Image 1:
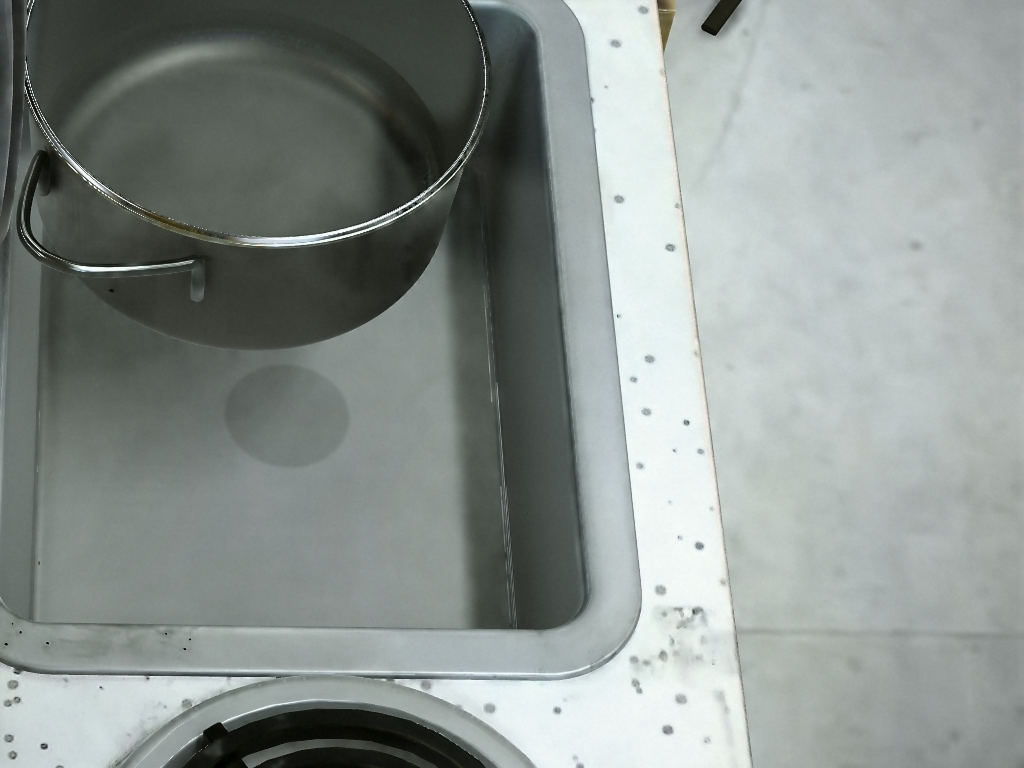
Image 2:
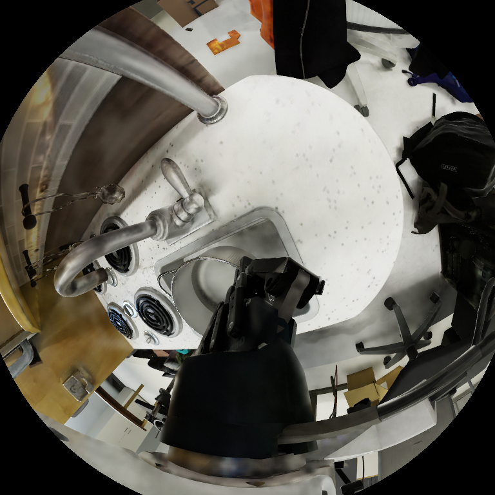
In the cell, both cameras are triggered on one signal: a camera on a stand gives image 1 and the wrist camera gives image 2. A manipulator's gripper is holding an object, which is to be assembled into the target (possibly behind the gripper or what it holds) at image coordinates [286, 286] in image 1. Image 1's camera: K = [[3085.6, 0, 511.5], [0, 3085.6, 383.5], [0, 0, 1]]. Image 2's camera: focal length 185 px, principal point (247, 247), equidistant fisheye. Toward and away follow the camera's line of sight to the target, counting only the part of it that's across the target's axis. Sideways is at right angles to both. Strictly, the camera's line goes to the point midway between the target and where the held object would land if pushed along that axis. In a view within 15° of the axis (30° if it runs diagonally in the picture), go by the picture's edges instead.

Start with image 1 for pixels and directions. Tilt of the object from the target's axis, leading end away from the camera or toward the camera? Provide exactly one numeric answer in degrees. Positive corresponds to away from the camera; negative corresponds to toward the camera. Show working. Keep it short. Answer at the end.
Leading end at (240, 199)
50 mm back along its center line: (254, 86)
If it were straight, that would be at (253, 86)
The difference has a component of 0.4 px away from the camera
At about 2.76 px/mm, that's 0.4 / 2.76 = 0.1 mm
Its rear end leans asin(0.1 / 50) = 0° that way
=> 0

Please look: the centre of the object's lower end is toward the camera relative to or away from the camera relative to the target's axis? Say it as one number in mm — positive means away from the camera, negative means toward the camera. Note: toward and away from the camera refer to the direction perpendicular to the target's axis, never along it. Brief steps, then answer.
Image 1: leading end at (240, 199), target at (286, 286)
Image 2: leading end at (232, 282), target at (225, 291)
Let g be the gap along the axis, d the offset away from image 1's camera, and s the offset to the right in image 1
s ≈ -16.3 mm
In image 1 it looks 23.0 mm out along the axis: 0.61 g + 0.8 d + 0.01 s = 23.0
In image 2 it looks -15.9 mm out along the axis: 0.63 g - 0.61 d + 0.48 s = -15.9
Solving: g = 8.8 mm, d = 22.3 mm
=> 22.3

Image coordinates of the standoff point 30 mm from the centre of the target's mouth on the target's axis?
(295, 222)

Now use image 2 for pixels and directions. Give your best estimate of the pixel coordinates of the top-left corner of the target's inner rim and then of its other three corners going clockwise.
(156, 268), (269, 214), (312, 312), (200, 335)

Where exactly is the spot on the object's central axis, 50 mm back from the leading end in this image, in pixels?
(219, 302)

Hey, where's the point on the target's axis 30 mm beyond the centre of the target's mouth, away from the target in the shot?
(218, 301)

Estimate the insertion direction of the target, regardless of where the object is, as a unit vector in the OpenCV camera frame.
[0.25, -0.32, 0.91]

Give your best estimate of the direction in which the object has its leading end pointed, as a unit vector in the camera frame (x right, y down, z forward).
[0.25, -0.33, 0.91]

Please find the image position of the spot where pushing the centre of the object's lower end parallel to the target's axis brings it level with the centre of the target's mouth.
(234, 279)

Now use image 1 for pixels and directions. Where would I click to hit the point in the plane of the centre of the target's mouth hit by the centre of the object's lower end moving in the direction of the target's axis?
(238, 218)
